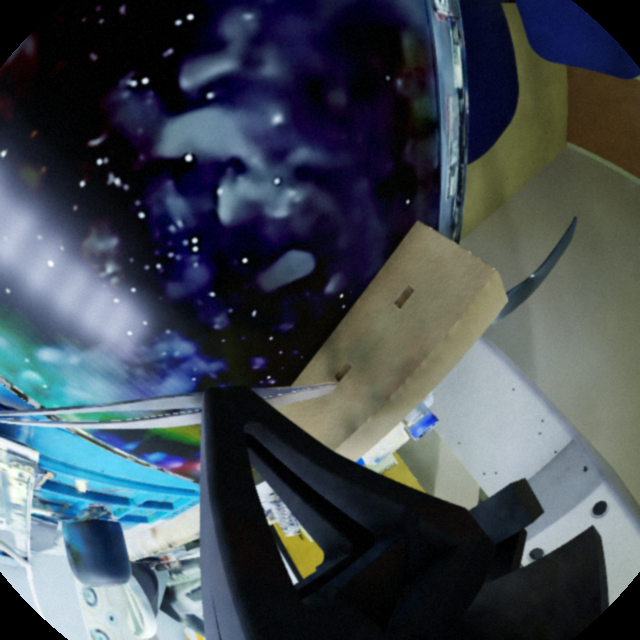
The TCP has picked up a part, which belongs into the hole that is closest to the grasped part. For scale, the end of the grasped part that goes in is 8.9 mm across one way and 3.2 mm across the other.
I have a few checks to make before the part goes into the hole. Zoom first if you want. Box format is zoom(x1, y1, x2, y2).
zoom(250, 320, 370, 440)
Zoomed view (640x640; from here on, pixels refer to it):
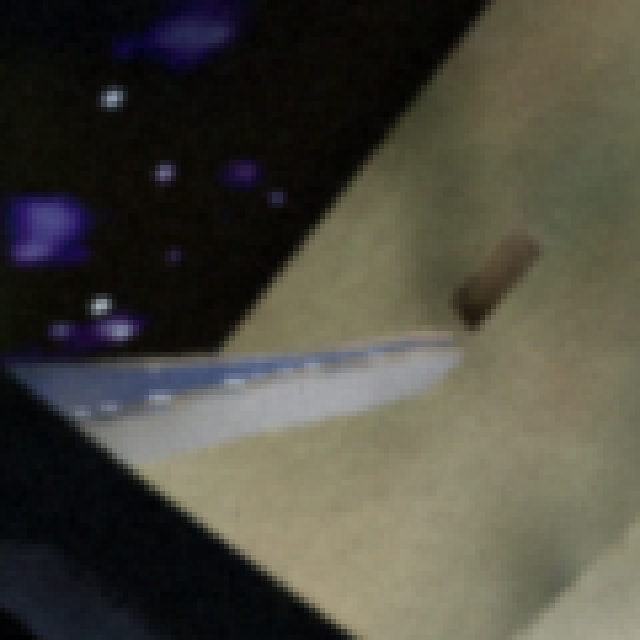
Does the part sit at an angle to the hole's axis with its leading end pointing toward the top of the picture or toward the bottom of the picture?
Up
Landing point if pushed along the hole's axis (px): (457, 363)
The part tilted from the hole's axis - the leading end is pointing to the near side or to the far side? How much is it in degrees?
Far side, 1 degree
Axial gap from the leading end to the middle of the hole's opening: 2.5 mm
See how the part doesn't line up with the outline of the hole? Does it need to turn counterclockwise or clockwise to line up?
counterclockwise
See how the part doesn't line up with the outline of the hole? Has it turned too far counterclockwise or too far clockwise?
clockwise
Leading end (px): (437, 362)
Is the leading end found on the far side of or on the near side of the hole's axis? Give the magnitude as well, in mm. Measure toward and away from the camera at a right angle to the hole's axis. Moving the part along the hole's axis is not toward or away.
Far side, 3.1 mm
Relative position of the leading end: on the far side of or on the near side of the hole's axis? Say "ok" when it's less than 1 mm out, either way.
Far side
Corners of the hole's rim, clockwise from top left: (518, 219), (543, 252), (472, 335), (448, 301)
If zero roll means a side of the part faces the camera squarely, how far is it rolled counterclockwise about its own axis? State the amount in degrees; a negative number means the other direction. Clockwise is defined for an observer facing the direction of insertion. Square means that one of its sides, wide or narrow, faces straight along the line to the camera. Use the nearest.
25
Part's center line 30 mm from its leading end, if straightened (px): (145, 342)
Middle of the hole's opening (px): (495, 278)
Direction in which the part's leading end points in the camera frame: [0.67, 0.06, 0.74]
